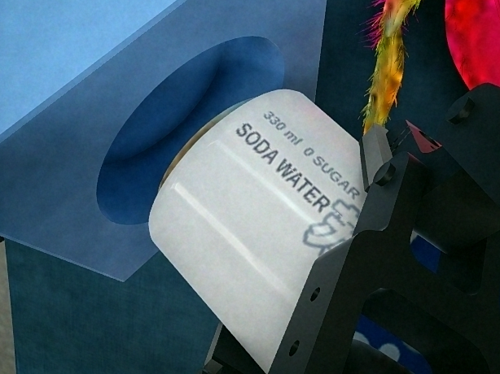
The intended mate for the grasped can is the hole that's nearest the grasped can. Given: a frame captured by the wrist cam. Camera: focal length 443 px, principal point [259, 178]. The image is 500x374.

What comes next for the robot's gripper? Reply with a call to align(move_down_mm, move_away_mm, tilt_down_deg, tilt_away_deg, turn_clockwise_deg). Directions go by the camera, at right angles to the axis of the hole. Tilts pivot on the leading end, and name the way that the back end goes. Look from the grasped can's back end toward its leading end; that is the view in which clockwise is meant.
align(-0.1, -11.0, -1, 0, 0)
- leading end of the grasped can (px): [219, 157]
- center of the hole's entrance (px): [201, 139]
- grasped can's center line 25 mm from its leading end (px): [271, 210]
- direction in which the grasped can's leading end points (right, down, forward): [-0.68, -0.67, 0.29]
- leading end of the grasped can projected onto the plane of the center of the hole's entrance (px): [211, 150]
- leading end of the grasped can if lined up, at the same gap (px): [209, 147]
